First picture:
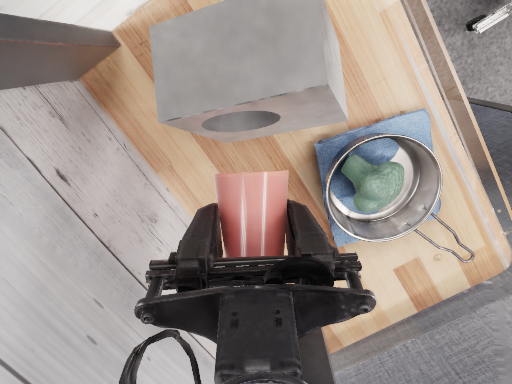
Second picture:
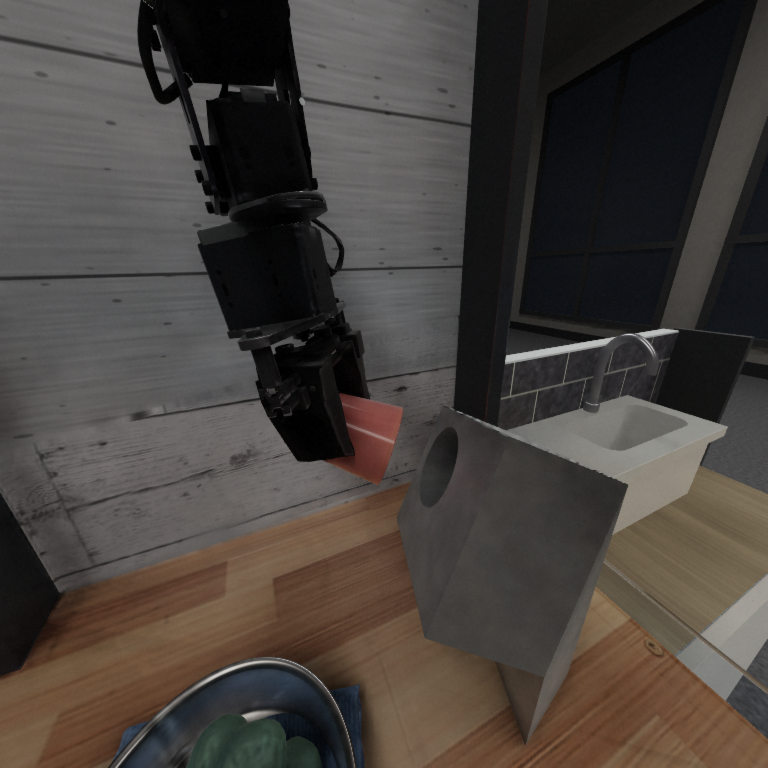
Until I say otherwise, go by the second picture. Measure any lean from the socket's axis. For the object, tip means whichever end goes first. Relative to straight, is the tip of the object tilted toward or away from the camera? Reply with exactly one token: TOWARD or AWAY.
TOWARD

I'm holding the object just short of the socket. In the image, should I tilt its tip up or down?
Down

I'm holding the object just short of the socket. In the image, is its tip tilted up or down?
Up

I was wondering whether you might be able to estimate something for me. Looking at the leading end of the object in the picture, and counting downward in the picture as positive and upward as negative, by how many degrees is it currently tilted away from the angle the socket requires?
-3°

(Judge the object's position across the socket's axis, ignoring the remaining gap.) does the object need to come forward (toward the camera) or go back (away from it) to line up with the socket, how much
back, 3.8 mm

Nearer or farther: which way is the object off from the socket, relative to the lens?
Nearer

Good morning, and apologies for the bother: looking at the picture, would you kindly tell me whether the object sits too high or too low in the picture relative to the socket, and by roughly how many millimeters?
Too high, by 1.2 mm

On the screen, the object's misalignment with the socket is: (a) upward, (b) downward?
(a) upward
